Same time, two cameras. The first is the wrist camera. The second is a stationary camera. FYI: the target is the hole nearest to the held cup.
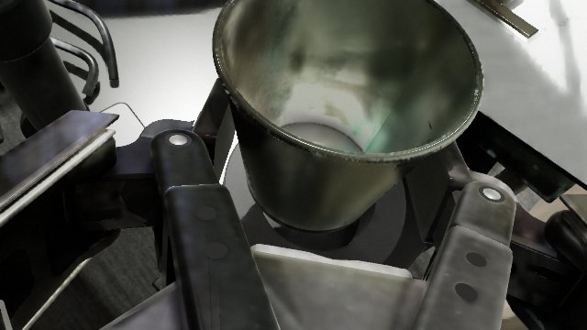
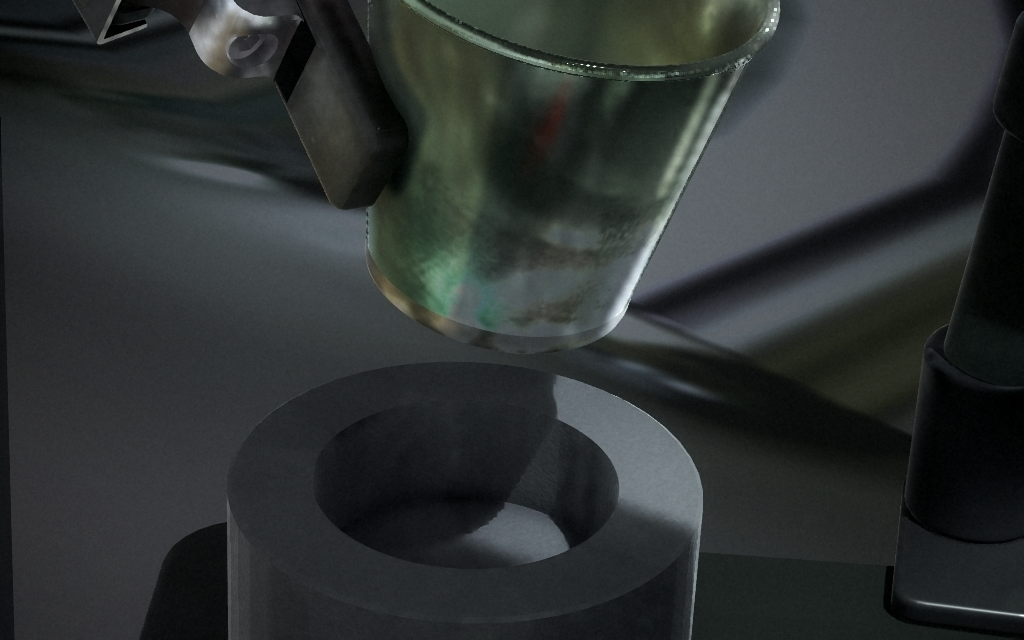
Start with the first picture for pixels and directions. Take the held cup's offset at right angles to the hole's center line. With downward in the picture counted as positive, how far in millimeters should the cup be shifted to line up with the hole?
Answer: -7.9 mm

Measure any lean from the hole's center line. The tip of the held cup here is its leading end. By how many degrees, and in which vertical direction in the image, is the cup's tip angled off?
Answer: 10° down

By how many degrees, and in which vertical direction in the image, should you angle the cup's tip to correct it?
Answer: 10° up

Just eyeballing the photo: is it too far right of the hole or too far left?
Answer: It's too far left.

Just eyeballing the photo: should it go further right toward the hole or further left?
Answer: It should go further right.

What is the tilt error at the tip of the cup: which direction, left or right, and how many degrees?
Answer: Right, 4°
